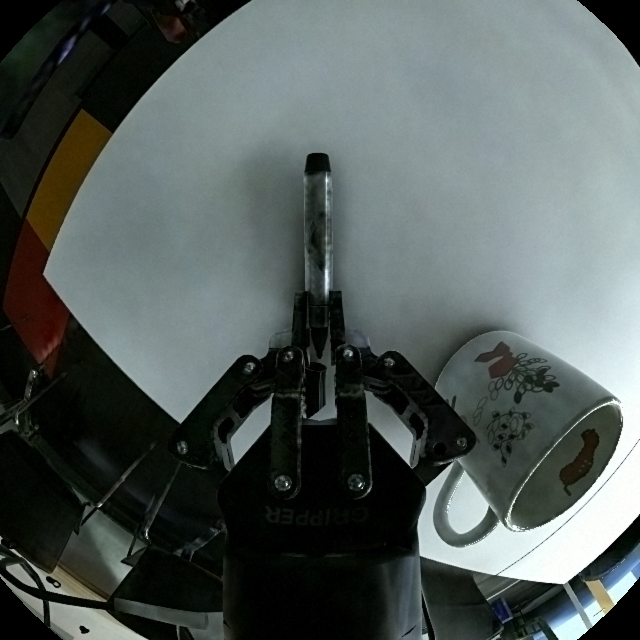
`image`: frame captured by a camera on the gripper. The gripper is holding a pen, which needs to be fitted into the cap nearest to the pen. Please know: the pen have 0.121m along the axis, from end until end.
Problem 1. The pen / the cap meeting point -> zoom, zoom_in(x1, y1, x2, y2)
zoom_in(260, 300, 360, 400)
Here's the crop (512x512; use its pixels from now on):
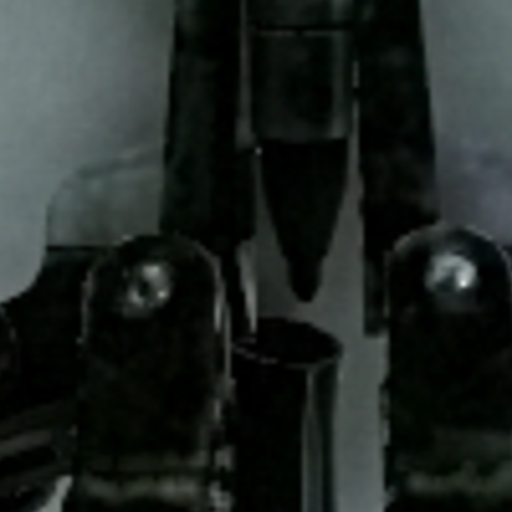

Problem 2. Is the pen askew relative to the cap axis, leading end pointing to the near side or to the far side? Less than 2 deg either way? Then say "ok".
far side

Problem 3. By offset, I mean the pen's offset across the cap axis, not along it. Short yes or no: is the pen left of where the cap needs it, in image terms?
No

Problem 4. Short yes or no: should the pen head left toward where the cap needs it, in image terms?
Yes

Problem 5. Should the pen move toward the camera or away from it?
toward

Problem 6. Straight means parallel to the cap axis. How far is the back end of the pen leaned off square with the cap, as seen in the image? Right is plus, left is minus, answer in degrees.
-11°
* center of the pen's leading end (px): [305, 302]
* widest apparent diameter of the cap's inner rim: 113 px
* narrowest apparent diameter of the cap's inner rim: 42 px
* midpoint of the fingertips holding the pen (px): [300, 10]
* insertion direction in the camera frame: [-0.19, 0.96, 0.21]
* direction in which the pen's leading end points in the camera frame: [0.01, 0.95, 0.32]
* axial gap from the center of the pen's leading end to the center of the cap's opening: 3.8 mm
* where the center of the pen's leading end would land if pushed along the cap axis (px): [299, 331]
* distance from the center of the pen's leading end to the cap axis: 4.5 mm
